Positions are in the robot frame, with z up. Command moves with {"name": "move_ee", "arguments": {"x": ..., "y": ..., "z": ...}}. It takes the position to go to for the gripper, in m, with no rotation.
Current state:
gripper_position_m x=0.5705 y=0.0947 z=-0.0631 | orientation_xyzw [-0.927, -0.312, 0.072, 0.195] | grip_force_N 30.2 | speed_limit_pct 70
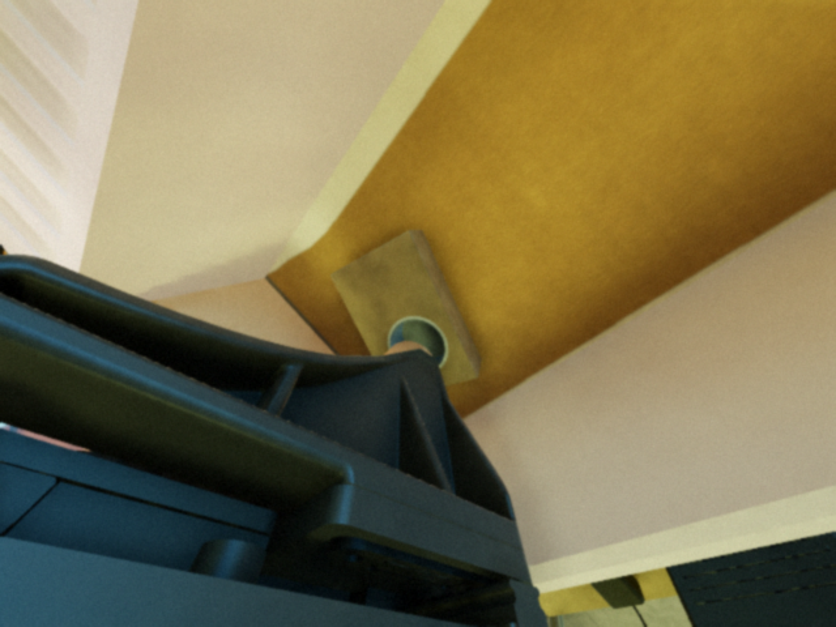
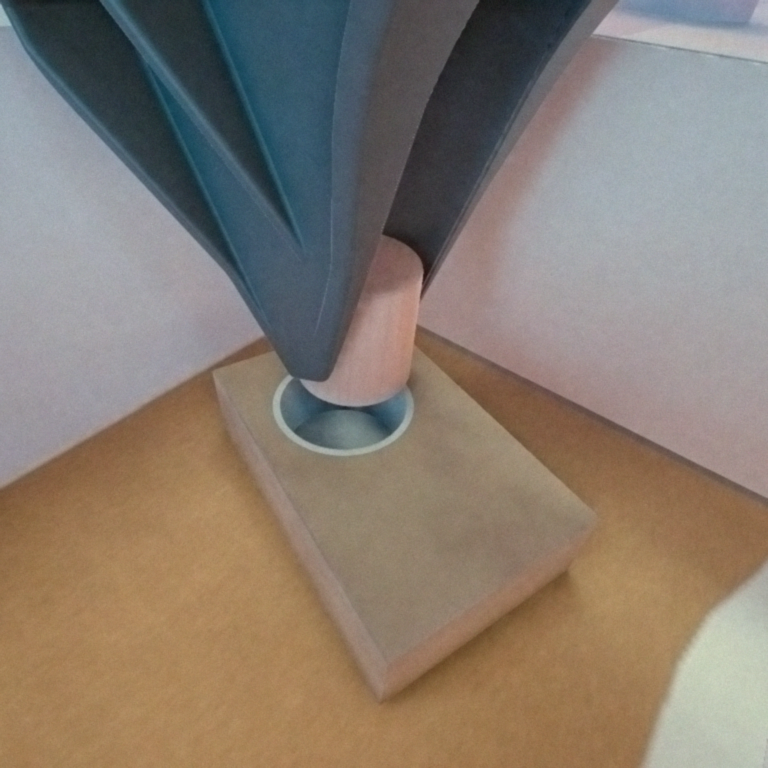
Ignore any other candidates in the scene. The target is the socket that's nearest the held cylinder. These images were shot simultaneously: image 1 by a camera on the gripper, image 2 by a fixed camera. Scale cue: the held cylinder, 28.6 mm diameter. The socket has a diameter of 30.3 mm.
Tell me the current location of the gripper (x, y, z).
x=0.5705 y=0.0947 z=-0.0631

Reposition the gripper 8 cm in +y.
{"name": "move_ee", "arguments": {"x": 0.5705, "y": 0.1747, "z": -0.0631}}
